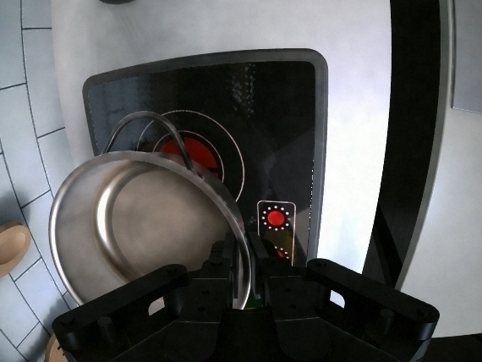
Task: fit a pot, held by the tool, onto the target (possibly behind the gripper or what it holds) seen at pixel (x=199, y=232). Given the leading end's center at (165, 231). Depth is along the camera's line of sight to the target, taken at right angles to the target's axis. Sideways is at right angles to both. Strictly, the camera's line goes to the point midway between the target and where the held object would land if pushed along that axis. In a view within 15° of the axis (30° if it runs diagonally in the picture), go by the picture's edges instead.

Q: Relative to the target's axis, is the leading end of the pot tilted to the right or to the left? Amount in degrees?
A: 1° left
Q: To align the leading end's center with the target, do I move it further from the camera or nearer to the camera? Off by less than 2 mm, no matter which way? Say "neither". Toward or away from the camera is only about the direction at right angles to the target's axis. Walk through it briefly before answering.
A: Leading end at (165, 231), target at (199, 232)
Gap along the axis ≈ 40.0 mm
Pushed straight on, it lands at (188, 204)
Its miss has a component of 15.4 px nearer to the camera
Scale that way ≈ 0.94 px/mm
Offset = 15.4 / 0.94 = 16.4 mm
Final answer: Further
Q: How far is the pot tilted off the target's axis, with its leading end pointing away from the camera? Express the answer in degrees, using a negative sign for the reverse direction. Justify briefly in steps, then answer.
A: Leading end at (165, 231)
50 mm back along its center line: (137, 266)
If it were straight, that would be at (127, 278)
The difference has a component of 13.2 px nearer to the camera
At about 1.0 px/mm, that's 13.2 / 1.0 = 13.2 mm
Its tail end leans asin(13.2 / 50) = 15° that way, so its leading end points further from the camera
Final answer: 15
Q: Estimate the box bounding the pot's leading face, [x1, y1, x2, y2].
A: [104, 159, 236, 290]
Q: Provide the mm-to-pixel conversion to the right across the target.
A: 1.2
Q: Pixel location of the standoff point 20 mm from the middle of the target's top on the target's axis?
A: (190, 246)
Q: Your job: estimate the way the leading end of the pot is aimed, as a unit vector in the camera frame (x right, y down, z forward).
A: [0.05, -0.28, 0.96]
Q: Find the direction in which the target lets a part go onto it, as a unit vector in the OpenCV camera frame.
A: [0.23, -0.46, 0.86]
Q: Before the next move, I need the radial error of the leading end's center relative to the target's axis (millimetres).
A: 27.1
